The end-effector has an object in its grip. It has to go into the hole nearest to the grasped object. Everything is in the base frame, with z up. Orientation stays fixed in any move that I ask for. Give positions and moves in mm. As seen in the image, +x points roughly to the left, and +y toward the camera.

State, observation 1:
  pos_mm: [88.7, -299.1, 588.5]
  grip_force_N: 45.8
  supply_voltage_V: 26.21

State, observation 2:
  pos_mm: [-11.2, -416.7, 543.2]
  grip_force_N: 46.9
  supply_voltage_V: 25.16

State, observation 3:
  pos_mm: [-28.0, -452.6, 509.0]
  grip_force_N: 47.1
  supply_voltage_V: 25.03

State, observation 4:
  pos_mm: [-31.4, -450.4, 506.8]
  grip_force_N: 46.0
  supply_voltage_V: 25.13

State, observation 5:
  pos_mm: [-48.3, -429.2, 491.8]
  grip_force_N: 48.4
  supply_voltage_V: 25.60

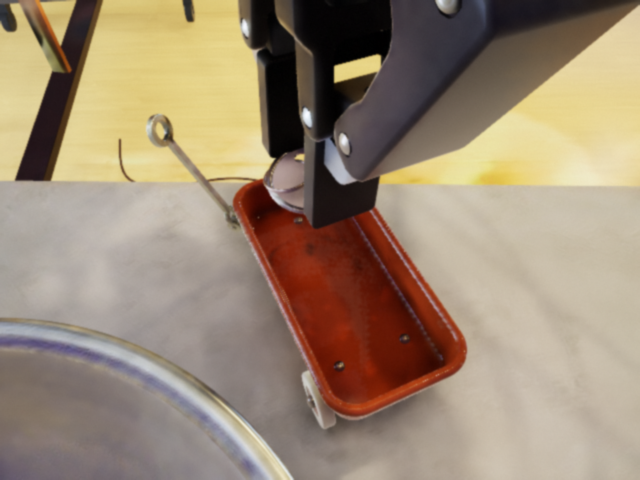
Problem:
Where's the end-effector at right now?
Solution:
[-48.3, -429.2, 491.8]
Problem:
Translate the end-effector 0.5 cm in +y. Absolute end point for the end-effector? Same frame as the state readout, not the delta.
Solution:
[-48.3, -424.2, 491.8]
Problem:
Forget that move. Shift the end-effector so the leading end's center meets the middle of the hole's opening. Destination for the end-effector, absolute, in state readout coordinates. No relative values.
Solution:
[-56.1, -413.8, 463.9]
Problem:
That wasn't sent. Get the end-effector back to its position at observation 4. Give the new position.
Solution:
[-31.4, -450.4, 506.8]
